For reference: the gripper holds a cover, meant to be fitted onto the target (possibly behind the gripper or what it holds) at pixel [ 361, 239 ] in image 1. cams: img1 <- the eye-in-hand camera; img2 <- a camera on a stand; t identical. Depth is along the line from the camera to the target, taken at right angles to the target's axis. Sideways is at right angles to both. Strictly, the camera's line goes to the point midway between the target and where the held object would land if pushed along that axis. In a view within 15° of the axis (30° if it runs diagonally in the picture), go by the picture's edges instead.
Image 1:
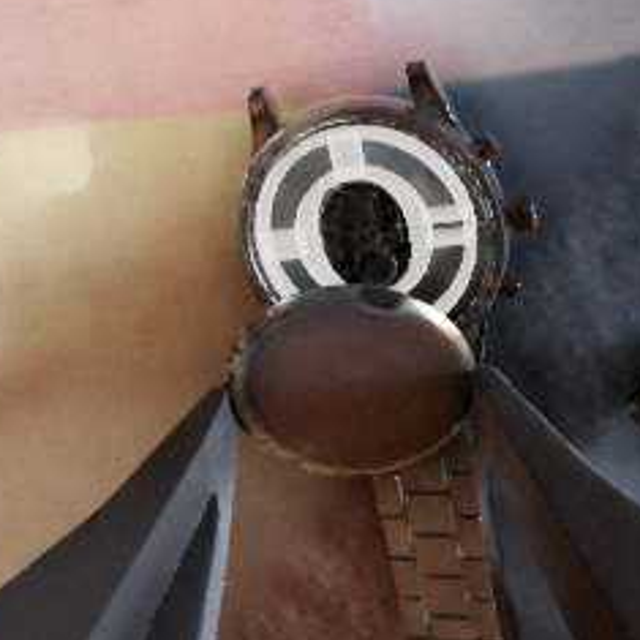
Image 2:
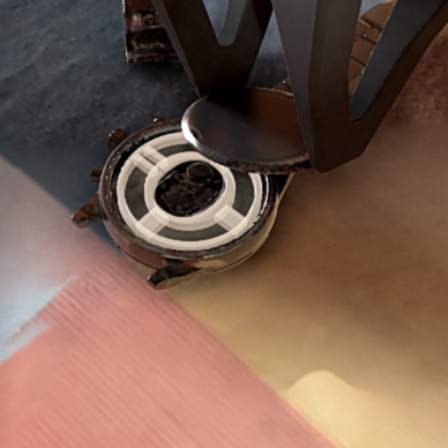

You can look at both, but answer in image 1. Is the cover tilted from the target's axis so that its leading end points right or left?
left

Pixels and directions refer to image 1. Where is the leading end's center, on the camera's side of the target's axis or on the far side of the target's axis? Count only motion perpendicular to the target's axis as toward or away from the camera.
far side

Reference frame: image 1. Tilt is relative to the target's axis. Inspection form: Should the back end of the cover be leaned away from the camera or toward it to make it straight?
The back end should be leaned 7° toward the camera.

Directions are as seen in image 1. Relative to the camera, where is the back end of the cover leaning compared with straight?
Away from the camera
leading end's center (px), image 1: (350, 381)
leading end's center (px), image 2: (259, 132)
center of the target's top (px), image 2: (190, 186)
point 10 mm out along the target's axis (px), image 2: (190, 160)
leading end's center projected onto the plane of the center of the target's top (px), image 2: (258, 148)
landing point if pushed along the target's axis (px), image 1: (358, 359)

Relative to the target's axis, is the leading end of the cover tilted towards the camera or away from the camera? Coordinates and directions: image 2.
towards

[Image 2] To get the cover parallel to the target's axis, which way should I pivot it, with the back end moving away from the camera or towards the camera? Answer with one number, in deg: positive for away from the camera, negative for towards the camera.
-17
